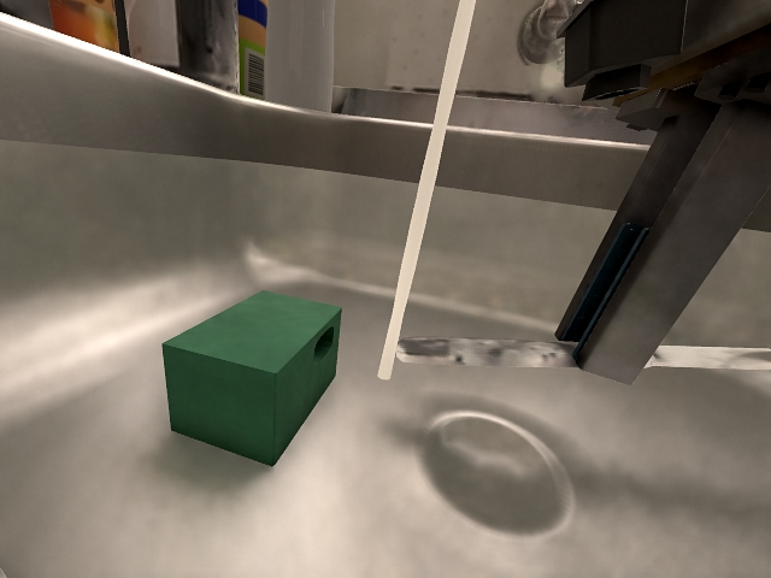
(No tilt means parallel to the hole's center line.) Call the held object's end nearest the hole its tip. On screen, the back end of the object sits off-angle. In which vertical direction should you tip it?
Down

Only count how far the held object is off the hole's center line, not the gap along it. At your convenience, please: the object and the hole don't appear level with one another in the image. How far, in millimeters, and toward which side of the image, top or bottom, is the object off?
Toward the top, 5.5 mm

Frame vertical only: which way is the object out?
Toward the top

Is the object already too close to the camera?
No

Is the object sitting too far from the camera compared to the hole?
Yes

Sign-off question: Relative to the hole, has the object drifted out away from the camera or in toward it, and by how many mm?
Out away from the camera, 9.7 mm
